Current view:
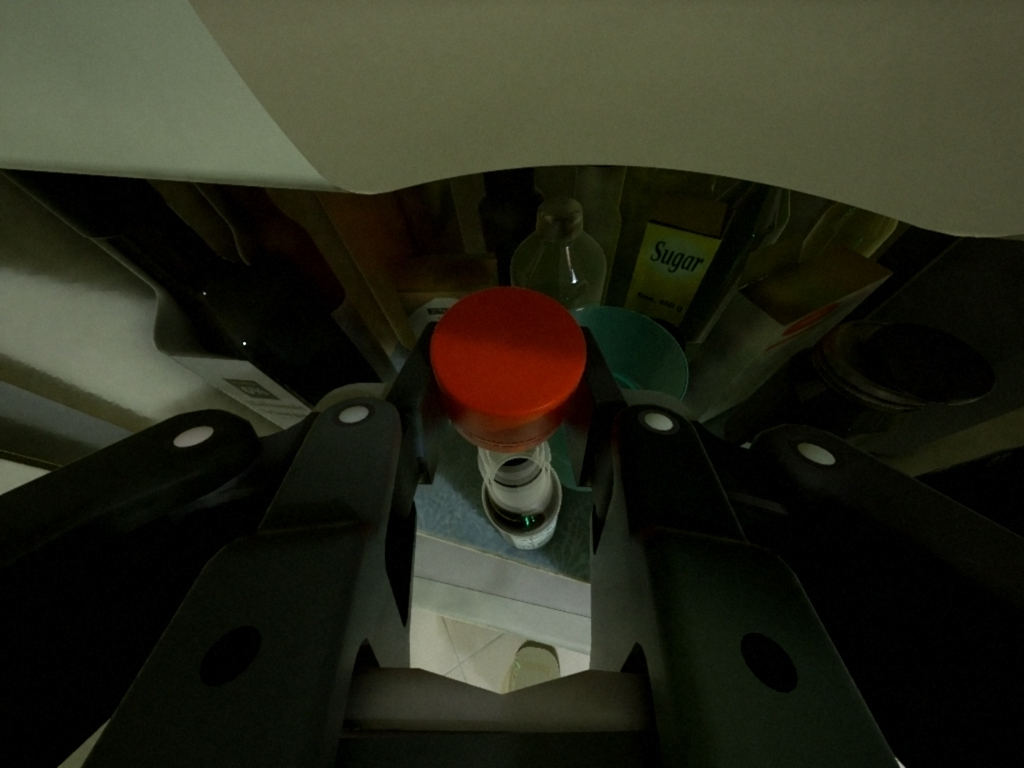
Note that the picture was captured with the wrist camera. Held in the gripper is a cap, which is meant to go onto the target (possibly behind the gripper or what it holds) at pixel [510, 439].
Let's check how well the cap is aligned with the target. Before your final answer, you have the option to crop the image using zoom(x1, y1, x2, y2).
zoom(350, 300, 650, 600)
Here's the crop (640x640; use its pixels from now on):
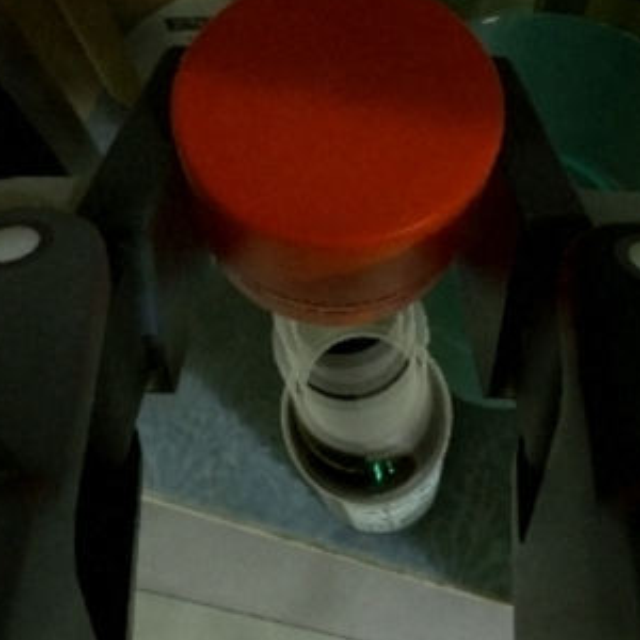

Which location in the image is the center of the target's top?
(342, 298)

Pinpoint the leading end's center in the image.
(334, 199)

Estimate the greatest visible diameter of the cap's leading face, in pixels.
262 px

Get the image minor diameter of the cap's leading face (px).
234 px

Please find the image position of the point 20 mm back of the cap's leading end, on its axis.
(338, 106)

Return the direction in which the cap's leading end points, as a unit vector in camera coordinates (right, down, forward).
[-0.03, 0.47, 0.88]

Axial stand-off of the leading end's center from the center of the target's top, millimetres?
46 mm

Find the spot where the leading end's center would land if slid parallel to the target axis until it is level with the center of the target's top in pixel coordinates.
(358, 334)

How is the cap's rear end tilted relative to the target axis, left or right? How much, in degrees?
Right, 5°

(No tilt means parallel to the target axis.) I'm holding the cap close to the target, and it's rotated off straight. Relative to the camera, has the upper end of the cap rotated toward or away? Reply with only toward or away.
toward

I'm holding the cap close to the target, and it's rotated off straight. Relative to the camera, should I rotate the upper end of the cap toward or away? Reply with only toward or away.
away

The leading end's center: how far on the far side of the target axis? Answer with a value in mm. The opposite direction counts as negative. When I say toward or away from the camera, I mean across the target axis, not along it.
-7
